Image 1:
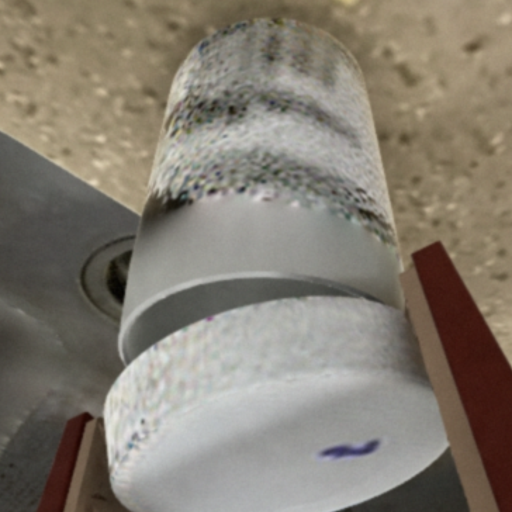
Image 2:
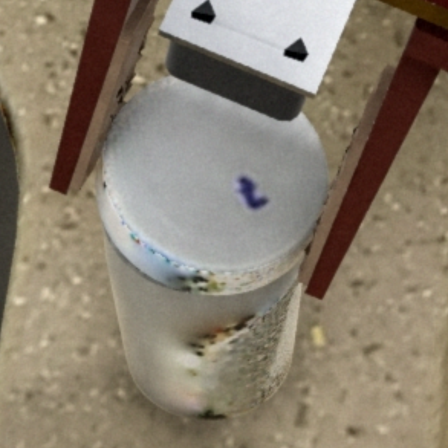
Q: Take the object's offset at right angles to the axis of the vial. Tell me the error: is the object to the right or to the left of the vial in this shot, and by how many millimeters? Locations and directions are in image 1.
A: To the right, 1.1 millimeters

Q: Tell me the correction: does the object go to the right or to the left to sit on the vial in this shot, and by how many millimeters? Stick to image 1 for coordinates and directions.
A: To the left, 1.1 millimeters

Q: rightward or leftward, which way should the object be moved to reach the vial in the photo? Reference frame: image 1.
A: leftward

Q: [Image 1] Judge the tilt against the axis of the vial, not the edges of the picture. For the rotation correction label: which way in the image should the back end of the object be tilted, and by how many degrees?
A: Left, 12°

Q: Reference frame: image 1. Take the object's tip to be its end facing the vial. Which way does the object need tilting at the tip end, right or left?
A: Right

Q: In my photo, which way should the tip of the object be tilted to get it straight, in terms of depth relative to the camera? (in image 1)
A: Toward the camera
